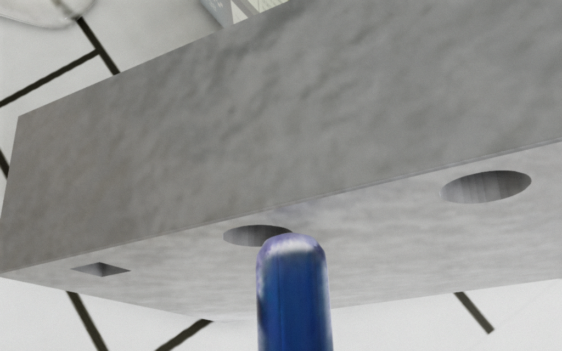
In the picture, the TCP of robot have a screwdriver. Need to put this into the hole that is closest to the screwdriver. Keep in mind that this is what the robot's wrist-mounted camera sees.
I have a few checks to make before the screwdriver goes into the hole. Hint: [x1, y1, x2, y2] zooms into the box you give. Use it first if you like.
[210, 111, 450, 351]
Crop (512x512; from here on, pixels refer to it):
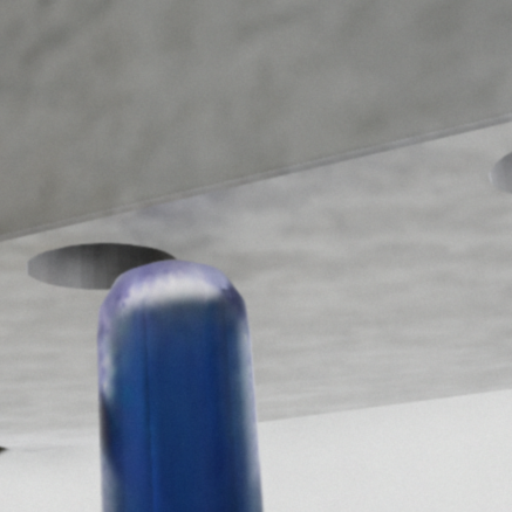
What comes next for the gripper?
Tilt the screwdriver's tail end 4 degrees further from the camera, pivoting on its leading end. Move the screwdriver 7 mm to the left and 10 mm further from the camera. Then guide it straight in.
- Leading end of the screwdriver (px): (170, 270)
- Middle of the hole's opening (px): (102, 267)
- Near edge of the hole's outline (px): (99, 243)
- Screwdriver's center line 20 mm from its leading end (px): (180, 479)
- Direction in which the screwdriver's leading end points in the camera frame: [-0.04, -0.89, 0.46]
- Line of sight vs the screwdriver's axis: 69 degrees
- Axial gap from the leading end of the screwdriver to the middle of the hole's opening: 4 mm
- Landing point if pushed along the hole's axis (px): (169, 236)
